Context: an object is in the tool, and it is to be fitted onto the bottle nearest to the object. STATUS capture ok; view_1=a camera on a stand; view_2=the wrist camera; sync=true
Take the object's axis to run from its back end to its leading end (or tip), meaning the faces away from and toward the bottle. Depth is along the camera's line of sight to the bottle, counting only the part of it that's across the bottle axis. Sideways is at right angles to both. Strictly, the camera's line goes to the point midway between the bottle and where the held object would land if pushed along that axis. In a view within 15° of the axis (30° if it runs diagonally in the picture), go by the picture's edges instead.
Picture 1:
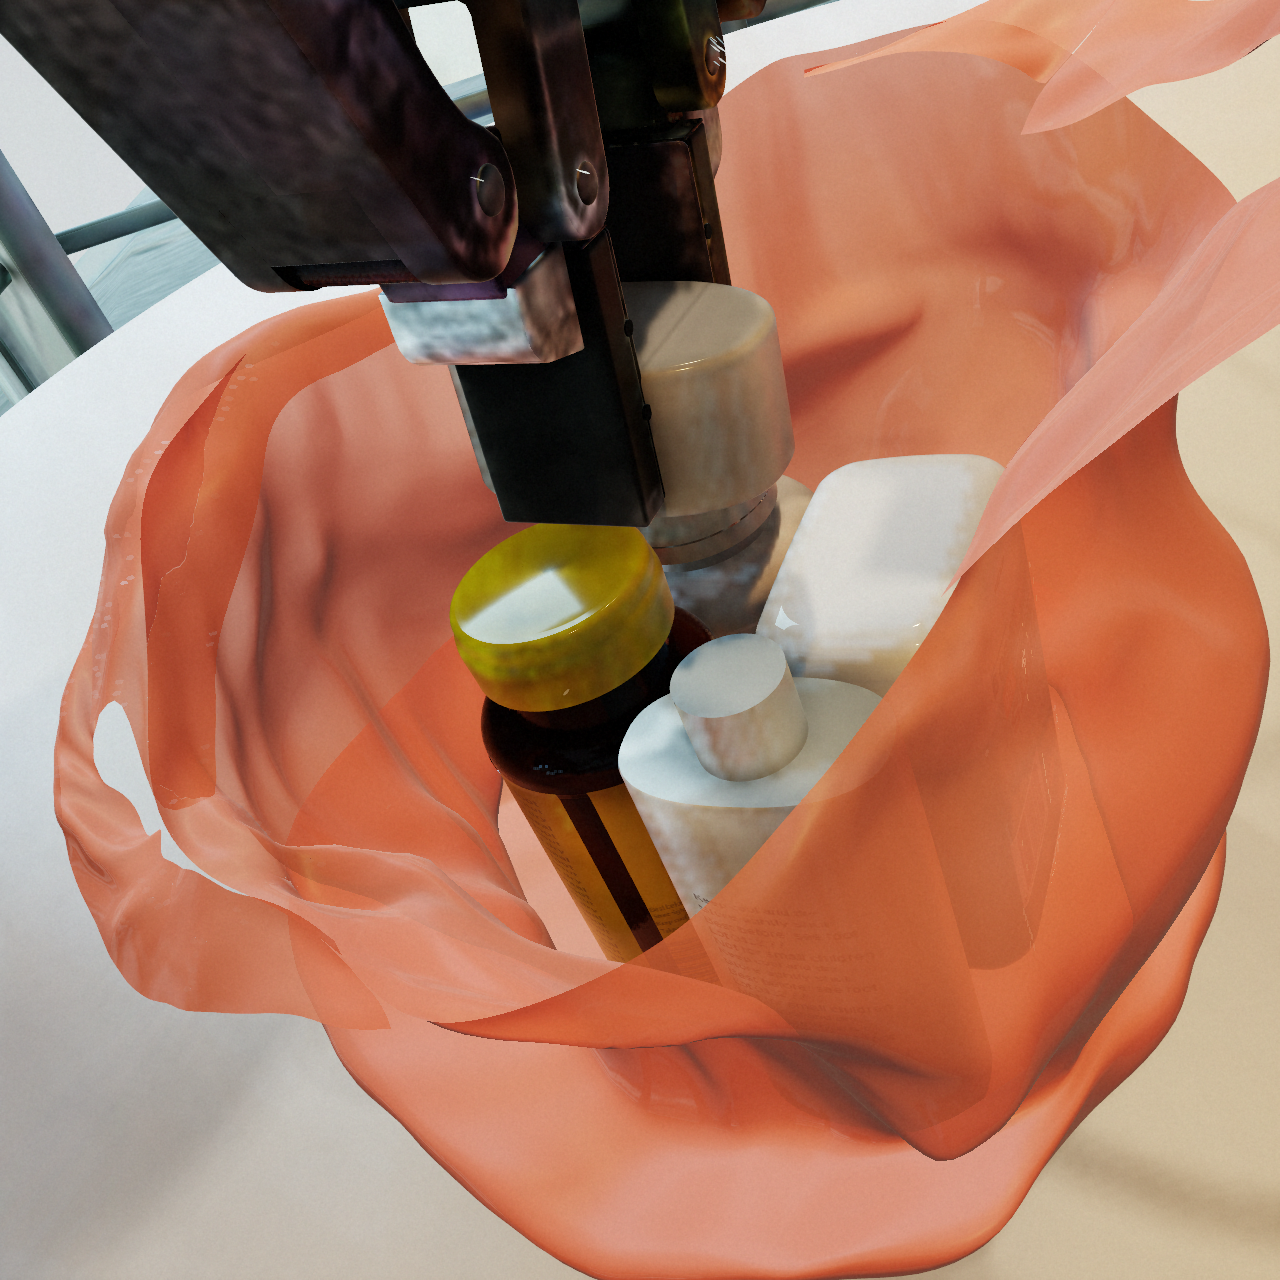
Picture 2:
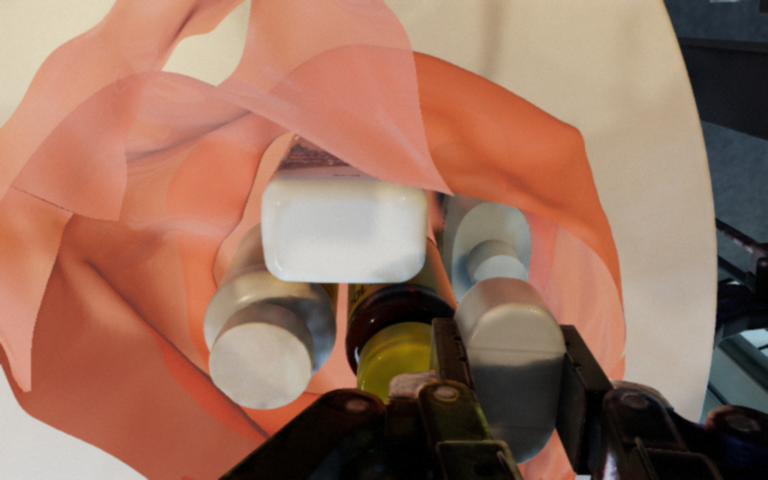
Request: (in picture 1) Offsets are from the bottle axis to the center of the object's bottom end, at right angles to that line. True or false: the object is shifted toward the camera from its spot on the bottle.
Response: False

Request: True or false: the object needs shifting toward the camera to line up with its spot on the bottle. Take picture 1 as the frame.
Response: True

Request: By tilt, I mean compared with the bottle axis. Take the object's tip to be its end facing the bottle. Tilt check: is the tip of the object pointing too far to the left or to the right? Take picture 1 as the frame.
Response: left

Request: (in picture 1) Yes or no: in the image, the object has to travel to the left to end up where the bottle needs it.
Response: No

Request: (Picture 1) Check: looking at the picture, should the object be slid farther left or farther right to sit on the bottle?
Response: Farther right
